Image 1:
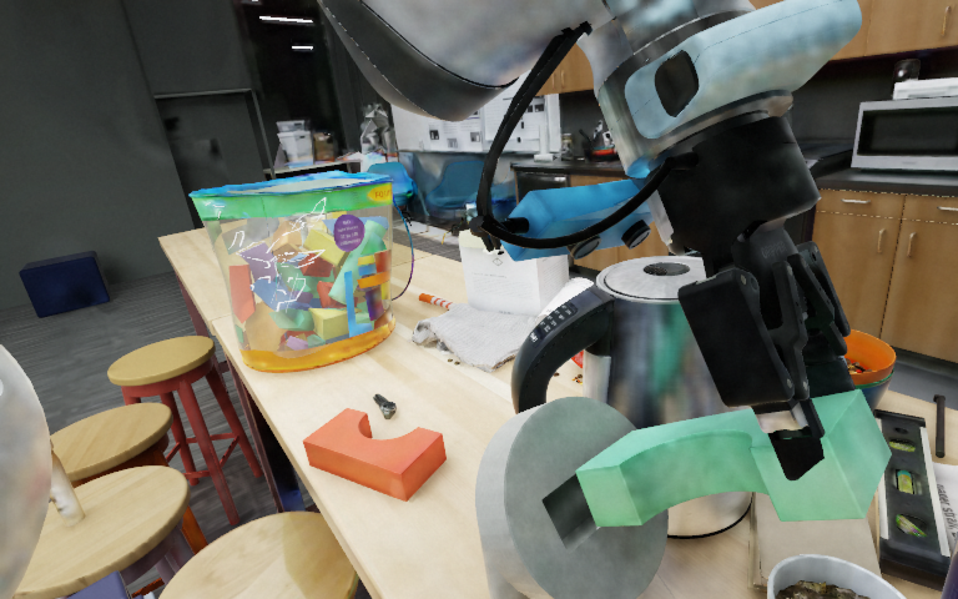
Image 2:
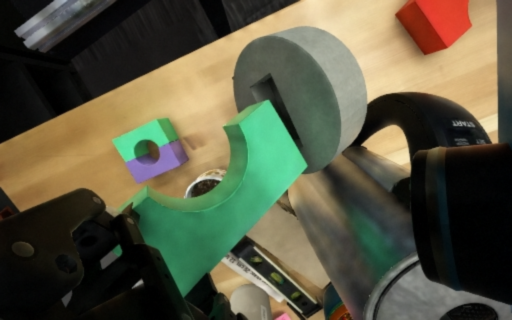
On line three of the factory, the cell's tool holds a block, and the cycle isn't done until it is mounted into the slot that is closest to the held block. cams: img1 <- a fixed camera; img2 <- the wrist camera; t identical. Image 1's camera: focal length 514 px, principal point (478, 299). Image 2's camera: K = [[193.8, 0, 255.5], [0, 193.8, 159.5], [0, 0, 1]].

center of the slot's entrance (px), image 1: (592, 496)
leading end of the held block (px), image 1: (615, 475)
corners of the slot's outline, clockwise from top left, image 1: (540, 499), (612, 445), (638, 493), (568, 554)
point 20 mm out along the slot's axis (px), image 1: (611, 494)
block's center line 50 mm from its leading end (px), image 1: (678, 467)
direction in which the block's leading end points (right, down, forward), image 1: [-0.61, 0.34, 0.72]
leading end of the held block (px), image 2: (278, 135)
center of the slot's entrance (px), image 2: (275, 116)
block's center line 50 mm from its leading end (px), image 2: (242, 168)
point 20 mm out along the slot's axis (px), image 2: (261, 124)
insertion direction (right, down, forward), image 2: [0.74, -0.50, 0.46]
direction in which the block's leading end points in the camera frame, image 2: [0.69, -0.64, 0.34]
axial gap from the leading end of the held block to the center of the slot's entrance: 11 mm
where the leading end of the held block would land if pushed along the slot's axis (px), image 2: (285, 130)
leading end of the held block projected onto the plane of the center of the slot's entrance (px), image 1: (604, 476)
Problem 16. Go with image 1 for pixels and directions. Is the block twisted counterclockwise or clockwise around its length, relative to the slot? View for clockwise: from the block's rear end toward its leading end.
clockwise
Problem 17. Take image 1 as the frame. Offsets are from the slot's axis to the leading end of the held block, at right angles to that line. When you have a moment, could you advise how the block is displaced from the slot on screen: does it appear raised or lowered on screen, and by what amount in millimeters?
Raised, 12 mm
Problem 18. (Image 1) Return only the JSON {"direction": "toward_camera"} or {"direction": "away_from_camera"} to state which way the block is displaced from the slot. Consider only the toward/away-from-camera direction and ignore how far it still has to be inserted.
{"direction": "away_from_camera"}
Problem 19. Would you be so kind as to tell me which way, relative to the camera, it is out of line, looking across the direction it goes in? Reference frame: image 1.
Away from the camera
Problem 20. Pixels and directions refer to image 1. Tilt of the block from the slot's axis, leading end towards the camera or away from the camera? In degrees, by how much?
towards, 11°
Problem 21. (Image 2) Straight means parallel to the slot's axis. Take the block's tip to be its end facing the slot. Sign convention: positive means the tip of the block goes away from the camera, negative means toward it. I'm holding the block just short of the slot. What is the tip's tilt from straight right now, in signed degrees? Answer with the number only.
-6
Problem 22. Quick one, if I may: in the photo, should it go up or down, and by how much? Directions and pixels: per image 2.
Up, 18 mm
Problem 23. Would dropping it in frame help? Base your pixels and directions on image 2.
No
